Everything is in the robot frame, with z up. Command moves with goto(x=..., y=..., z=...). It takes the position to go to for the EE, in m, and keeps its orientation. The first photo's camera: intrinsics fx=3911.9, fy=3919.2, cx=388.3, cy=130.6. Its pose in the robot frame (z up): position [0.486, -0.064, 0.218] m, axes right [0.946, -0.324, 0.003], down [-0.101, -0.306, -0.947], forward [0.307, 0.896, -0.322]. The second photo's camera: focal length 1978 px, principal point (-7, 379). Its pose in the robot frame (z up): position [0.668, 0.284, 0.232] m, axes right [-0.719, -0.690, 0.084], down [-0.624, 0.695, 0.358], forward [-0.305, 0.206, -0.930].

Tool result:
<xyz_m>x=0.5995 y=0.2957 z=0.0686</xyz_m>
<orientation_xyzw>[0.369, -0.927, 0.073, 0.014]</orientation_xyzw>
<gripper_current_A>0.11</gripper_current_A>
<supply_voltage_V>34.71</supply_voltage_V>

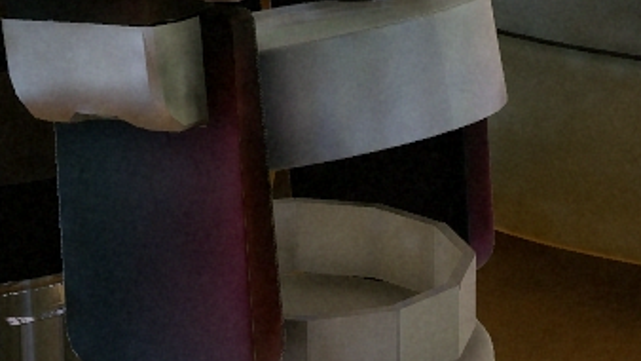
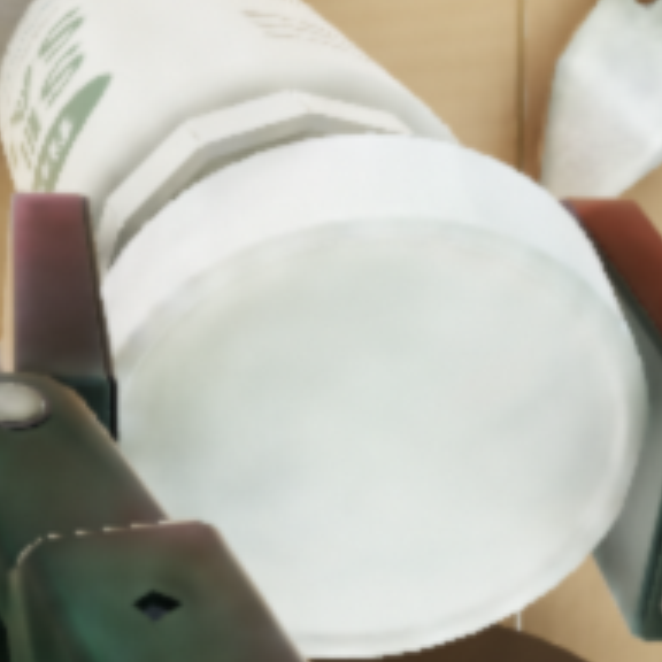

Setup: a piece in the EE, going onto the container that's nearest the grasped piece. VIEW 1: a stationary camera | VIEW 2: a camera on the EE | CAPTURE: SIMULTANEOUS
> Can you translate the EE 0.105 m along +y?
goto(x=0.5995, y=0.4007, z=0.0686)
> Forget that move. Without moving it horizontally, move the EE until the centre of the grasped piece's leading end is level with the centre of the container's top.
goto(x=0.5995, y=0.2957, z=0.0555)
